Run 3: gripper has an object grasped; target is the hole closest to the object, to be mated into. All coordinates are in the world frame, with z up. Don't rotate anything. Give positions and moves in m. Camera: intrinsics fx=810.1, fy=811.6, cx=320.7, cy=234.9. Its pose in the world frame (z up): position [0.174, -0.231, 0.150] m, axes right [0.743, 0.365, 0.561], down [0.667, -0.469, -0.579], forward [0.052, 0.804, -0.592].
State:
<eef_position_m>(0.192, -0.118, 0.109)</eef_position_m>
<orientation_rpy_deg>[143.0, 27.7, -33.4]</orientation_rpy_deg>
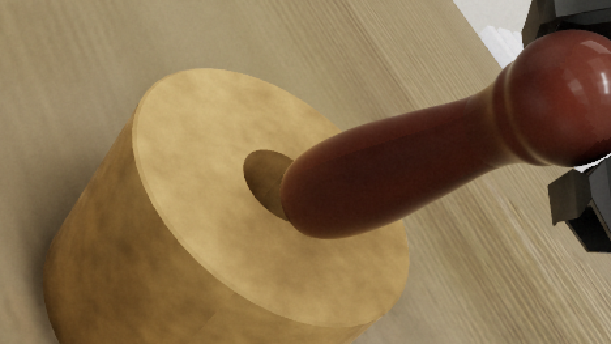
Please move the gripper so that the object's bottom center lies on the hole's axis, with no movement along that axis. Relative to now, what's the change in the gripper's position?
(-0.006, 0.010, 0.000)

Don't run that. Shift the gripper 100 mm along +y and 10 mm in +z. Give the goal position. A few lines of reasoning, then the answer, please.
Now at (0.192, -0.118, 0.109)
Move by (0.000, 0.100, 0.010)
x: 0.192 + 0.000 = 0.192
y: -0.118 + 0.100 = -0.018
z: 0.109 + 0.010 = 0.119
Final answer: (0.192, -0.018, 0.119)
